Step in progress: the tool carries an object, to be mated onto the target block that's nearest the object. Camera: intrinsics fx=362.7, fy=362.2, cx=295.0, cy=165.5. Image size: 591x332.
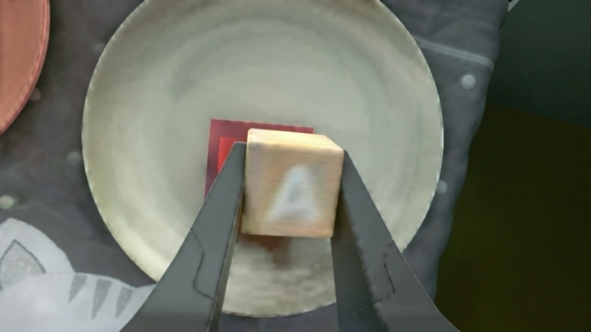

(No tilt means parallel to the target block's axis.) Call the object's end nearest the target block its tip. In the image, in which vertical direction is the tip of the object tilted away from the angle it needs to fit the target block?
Up
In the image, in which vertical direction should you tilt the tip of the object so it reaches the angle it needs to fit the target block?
Down
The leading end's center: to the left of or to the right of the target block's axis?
right
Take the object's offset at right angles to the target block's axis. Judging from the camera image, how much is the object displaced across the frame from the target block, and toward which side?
11.5 mm toward the right
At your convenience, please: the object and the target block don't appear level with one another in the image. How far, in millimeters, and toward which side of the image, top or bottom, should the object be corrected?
Toward the bottom, 3.6 mm
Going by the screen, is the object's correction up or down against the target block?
The correction is down on the screen.
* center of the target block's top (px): (255, 177)
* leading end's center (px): (284, 169)
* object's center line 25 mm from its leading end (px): (290, 188)
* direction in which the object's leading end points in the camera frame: [-0.11, -0.24, 0.97]
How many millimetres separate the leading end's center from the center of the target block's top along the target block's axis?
Can't tell exactly when looking along the axis: roughly 2 to 18 mm. A side view would help.
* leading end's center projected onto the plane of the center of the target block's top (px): (284, 168)
